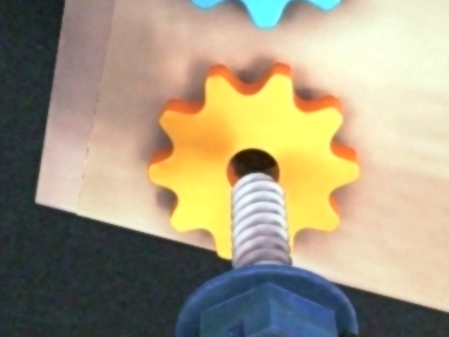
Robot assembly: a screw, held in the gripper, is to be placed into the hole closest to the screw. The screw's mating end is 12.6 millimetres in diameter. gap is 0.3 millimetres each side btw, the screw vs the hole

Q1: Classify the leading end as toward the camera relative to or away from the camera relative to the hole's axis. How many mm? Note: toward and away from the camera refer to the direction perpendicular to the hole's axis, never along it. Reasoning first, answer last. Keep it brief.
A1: Leading end at (254, 192), hole at (252, 173)
Gap along the axis ≈ 19.4 mm
Pushed straight in, it lands at (258, 158)
Its miss has a component of 15.8 px toward the camera
Scale that way ≈ 3.64 px/mm
Offset = 15.8 / 3.64 = 4.3 mm
Answer: toward, 4.3 mm
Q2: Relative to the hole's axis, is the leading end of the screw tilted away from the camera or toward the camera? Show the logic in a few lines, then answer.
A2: If it were straight, the screw would be seen about 26° from end-on
It's seen about 35° from end-on
Its rear end leans 35 - 26 = 9° away from the camera, so its leading end points toward the camera
Answer: toward
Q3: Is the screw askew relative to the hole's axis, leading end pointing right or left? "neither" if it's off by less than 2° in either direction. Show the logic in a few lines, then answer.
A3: Leading end at (254, 192)
30 mm back along its center line: (259, 276)
If it were straight, that would be at (248, 258)
The difference has a component of 12.4 px right
At about 4.98 px/mm, that's 12.4 / 4.98 = 2.5 mm
Its rear end leans asin(2.5 / 30) = 5° that way, so its leading end points left
Answer: left
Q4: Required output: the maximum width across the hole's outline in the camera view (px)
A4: 53 px
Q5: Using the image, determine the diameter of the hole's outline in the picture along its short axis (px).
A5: 48 px
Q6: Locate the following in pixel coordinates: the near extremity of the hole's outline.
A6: (255, 148)
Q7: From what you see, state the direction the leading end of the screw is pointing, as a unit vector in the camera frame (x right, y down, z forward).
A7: [-0.03, -0.65, 0.76]
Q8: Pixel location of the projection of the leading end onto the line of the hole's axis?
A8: (249, 208)
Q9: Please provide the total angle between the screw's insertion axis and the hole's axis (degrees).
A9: 9°
